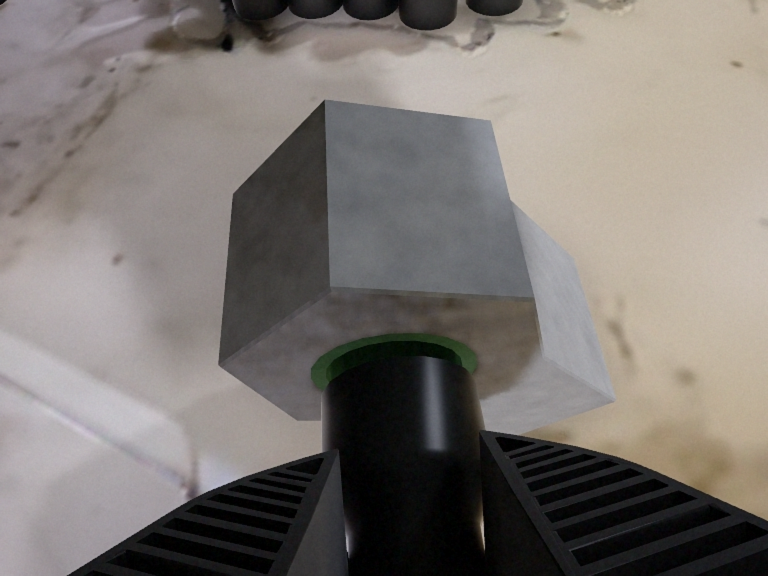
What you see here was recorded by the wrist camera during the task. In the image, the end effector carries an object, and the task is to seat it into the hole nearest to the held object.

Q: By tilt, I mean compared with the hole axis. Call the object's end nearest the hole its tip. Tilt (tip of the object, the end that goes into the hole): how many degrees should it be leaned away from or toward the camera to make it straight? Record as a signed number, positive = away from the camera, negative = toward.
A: -6°
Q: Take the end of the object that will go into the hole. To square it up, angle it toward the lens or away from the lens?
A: Toward the lens
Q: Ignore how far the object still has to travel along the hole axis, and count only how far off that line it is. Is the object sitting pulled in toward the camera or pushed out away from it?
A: Pulled in toward the camera, 13.1 mm.
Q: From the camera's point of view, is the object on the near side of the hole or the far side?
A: The near side.
